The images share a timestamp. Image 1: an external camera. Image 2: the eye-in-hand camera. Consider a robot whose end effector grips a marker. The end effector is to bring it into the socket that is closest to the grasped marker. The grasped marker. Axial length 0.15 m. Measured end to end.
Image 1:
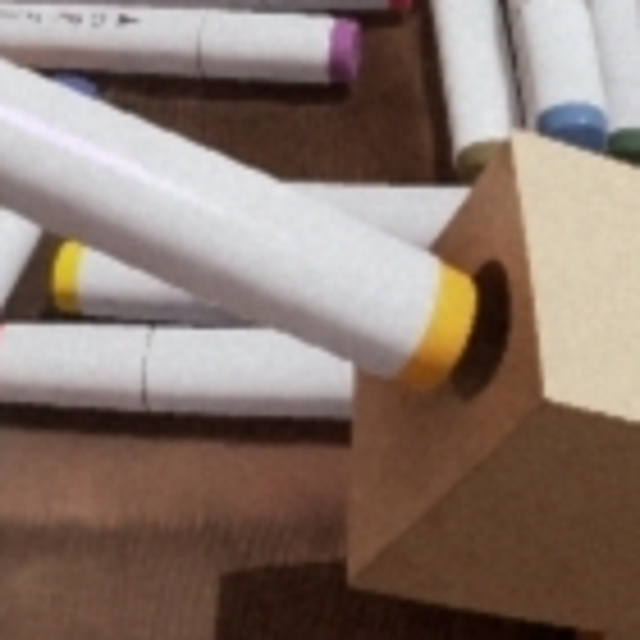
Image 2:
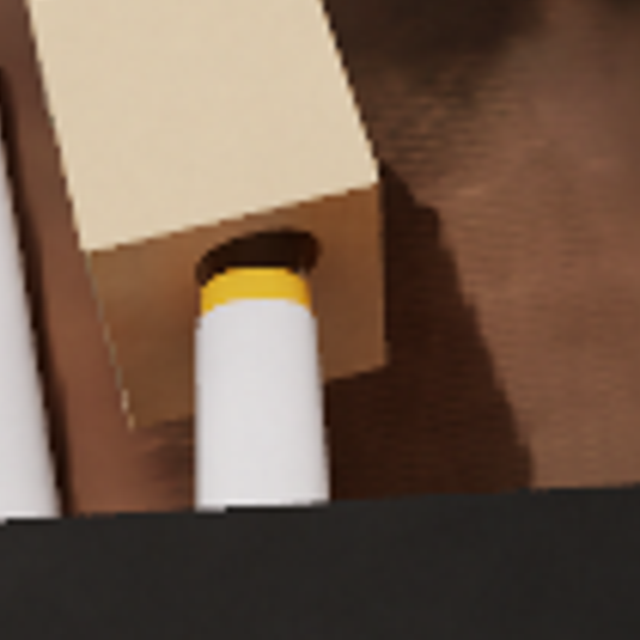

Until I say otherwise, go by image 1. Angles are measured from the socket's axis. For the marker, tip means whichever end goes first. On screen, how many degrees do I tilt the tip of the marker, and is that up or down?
9°, up
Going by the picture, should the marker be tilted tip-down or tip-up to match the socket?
tip-up
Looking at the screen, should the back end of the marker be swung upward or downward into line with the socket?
downward
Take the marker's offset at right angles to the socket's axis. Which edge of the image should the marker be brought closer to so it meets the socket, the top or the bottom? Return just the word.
top
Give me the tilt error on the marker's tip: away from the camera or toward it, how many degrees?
Toward the camera, 7°
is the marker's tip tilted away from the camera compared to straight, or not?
no
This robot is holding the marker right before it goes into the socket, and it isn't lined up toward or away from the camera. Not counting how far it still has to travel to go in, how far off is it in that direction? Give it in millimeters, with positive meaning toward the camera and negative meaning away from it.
-4 mm
